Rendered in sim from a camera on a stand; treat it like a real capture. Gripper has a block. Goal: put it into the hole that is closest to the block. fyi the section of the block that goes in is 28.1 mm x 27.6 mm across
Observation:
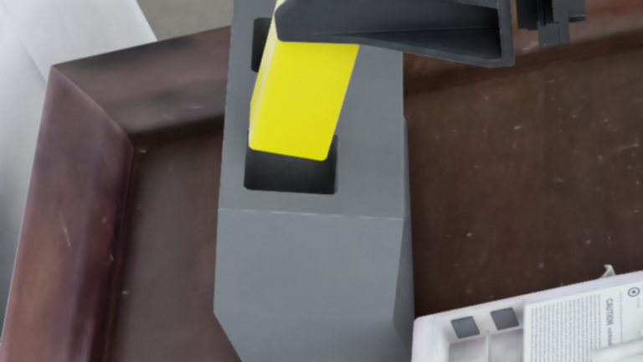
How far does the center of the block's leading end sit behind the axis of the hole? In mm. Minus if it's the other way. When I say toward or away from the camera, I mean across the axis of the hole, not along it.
-0.6
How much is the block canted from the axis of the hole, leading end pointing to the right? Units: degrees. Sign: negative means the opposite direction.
-8
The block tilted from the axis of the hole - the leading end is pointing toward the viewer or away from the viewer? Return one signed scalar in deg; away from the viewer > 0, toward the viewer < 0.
-3
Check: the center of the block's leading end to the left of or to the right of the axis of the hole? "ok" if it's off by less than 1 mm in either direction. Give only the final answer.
left
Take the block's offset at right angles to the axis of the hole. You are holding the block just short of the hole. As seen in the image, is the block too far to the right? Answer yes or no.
No
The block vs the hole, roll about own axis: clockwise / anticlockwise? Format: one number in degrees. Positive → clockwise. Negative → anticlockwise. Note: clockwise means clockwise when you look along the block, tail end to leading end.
0
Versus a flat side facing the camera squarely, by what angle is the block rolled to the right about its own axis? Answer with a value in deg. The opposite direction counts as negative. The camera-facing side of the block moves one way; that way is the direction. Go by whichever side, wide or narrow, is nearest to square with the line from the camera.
8
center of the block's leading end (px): (287, 131)
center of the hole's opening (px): (291, 161)
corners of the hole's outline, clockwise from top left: (246, 128), (339, 133), (337, 195), (243, 189)
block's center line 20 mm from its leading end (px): (299, 87)
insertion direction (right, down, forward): [-0.06, 0.74, 0.67]
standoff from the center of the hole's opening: 14.4 mm
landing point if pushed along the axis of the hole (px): (285, 162)
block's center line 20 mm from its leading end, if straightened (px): (290, 87)
